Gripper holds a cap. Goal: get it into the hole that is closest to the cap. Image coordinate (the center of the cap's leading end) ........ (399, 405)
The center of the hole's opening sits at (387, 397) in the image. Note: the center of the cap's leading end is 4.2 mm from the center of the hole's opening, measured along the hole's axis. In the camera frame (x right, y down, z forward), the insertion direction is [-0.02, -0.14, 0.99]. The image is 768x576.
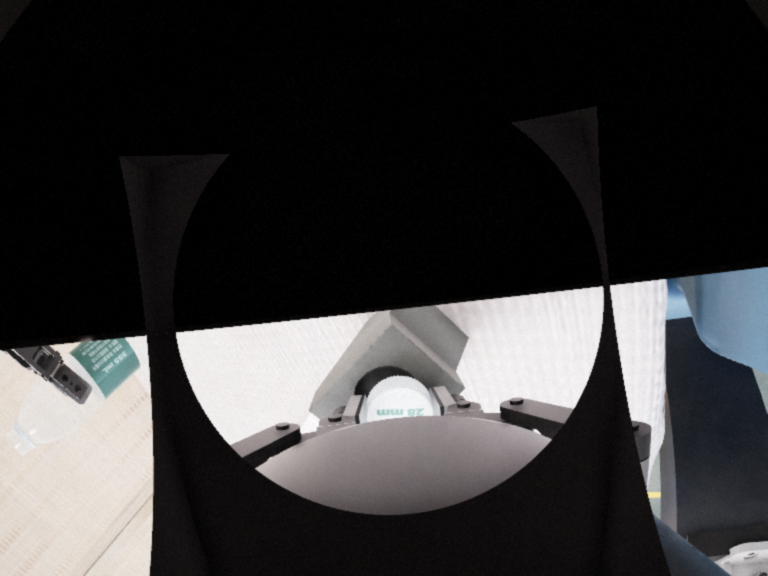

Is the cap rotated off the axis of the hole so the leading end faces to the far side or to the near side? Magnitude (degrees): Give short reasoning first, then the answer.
If it were straight, the cap would be seen about 25° from end-on
It's seen about 25° from end-on
Its tail end leans 25 - 25 = 0°
So: 0 degrees

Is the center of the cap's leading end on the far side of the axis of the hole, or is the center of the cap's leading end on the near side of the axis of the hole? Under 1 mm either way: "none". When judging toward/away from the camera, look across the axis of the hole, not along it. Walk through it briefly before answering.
Leading end at (399, 405), hole at (387, 397)
Gap along the axis ≈ 4.2 mm
Pushed straight in, it lands at (398, 401)
Its miss has a component of 5.3 px to the far side
Scale that way ≈ 1.87 px/mm
Offset = 5.3 / 1.87 = 2.8 mm
So: far side

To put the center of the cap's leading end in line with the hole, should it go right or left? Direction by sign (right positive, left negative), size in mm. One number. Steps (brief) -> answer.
Leading end at (399, 405), hole at (387, 397)
Gap along the axis ≈ 4.2 mm
Pushed straight in, it lands at (398, 401)
Its miss has a component of 10.4 px right
Scale that way ≈ 2.08 px/mm
Offset = 10.4 / 2.08 = 5.0 mm
So: -5.0

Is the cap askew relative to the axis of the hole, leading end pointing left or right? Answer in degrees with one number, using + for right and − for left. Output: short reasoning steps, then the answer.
Leading end at (399, 405)
10 mm back along its center line: (400, 414)
If it were straight, that would be at (400, 414)
The difference has a component of 0.3 px left
At about 2.23 px/mm, that's 0.3 / 2.23 = 0.1 mm
Its tail end leans asin(0.1 / 10) = 1° that way, so its leading end points right
So: 1
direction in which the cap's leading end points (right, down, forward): [-0.01, -0.14, 0.99]
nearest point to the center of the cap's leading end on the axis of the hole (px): (387, 401)
